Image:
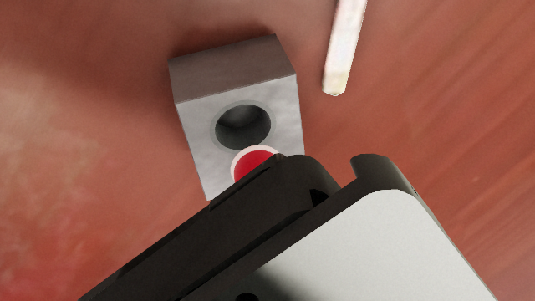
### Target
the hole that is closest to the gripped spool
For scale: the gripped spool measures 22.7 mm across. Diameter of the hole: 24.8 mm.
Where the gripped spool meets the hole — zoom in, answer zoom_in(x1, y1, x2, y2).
zoom_in(180, 60, 330, 210)
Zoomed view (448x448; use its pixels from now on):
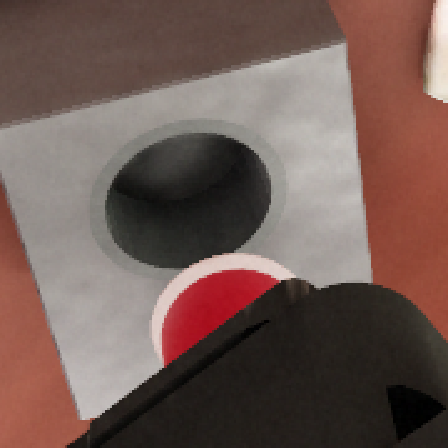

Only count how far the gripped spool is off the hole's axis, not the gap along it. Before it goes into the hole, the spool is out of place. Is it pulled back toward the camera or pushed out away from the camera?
Pushed out

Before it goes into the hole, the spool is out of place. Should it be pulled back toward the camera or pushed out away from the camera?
Pulled back

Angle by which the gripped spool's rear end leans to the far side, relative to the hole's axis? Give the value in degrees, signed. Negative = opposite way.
-9

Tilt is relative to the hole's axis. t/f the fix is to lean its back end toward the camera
false
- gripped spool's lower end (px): (231, 321)
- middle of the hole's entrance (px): (189, 203)
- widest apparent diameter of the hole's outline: 170 px
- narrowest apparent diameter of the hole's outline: 132 px
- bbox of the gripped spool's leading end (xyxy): [150, 252, 311, 386]
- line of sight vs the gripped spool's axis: 35°
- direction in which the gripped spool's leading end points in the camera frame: [-0.15, -0.53, 0.83]
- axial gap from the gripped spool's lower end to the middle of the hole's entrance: 18.3 mm
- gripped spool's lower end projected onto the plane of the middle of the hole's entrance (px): (204, 239)
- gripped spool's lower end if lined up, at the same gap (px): (215, 284)
